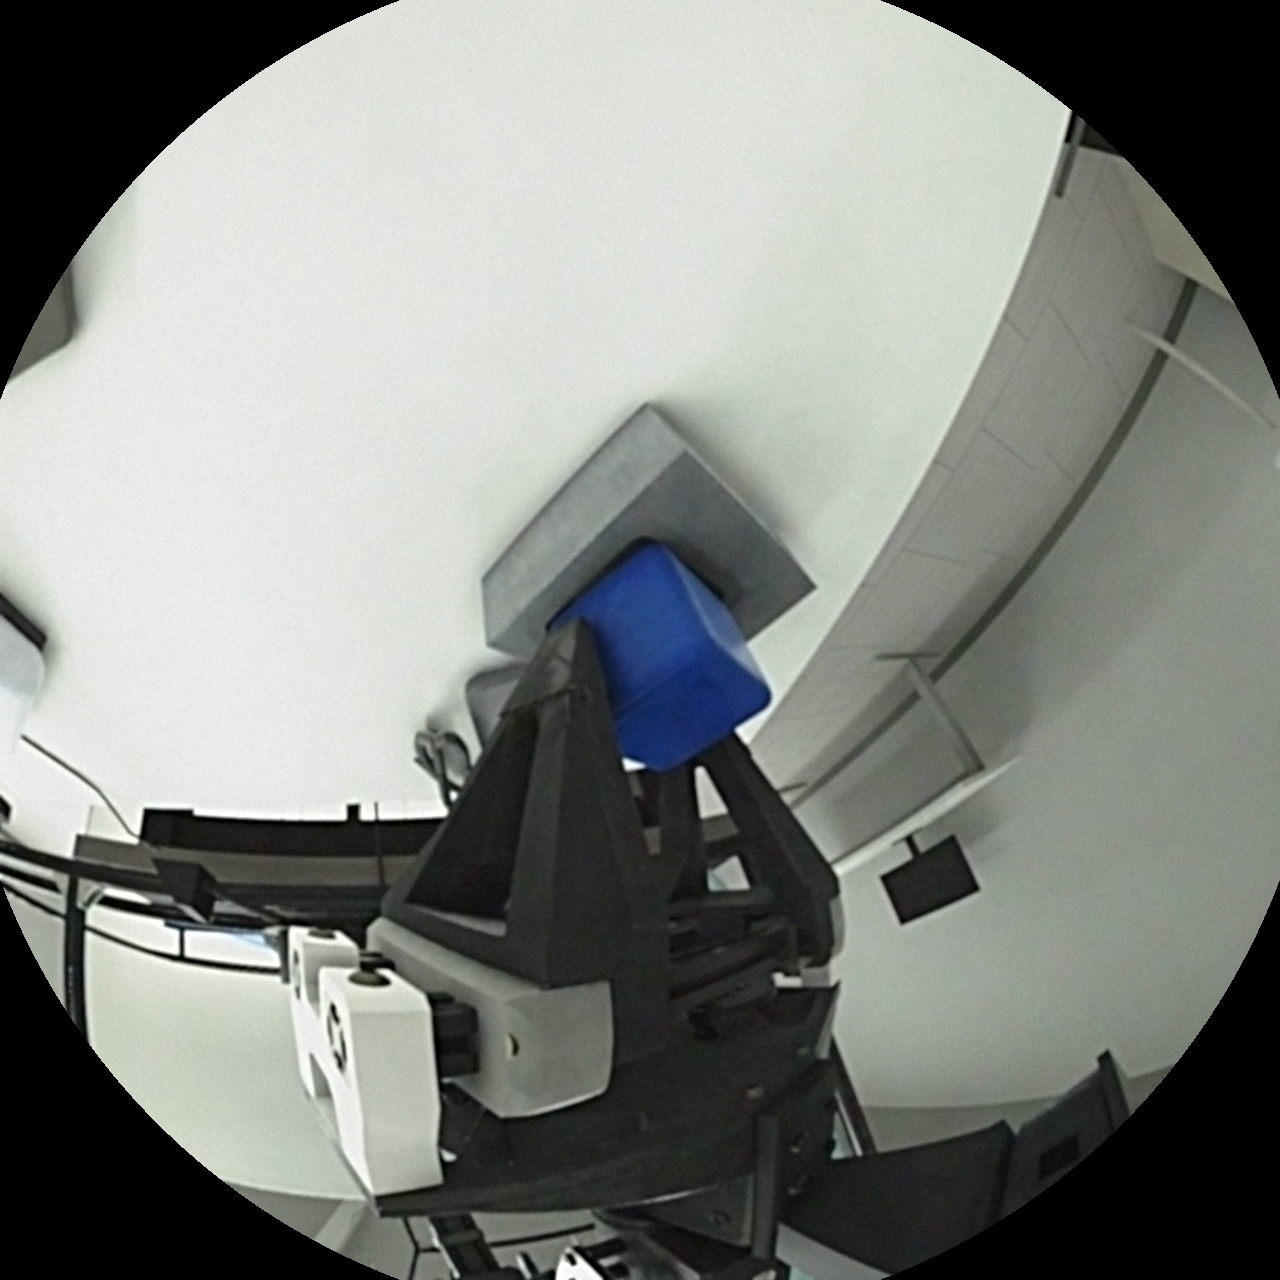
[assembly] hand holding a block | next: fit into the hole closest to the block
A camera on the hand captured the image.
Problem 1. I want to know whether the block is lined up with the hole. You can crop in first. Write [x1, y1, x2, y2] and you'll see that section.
[470, 400, 830, 760]
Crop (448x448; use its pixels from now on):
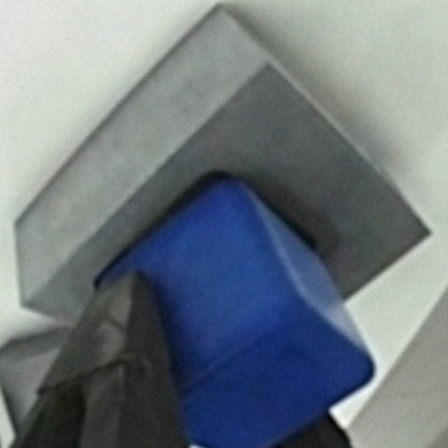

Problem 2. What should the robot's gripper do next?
Roll the block 5.9 deg counterclockwise, as seen from its rear end. Then slide it straight in.

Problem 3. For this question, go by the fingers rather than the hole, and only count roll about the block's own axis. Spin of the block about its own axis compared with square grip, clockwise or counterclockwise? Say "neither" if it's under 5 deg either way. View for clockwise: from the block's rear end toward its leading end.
clockwise

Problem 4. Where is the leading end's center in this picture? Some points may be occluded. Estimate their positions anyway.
[209, 265]

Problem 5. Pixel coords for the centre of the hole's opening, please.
[209, 263]

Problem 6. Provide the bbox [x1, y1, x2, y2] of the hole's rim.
[85, 162, 323, 338]

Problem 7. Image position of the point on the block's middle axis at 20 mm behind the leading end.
[235, 330]

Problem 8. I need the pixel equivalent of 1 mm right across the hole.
4.2

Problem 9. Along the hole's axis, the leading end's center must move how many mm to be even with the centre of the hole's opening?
1 mm

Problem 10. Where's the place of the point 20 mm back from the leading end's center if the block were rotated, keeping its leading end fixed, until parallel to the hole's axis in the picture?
[235, 331]

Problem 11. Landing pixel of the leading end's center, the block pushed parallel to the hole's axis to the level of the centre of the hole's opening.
[209, 263]
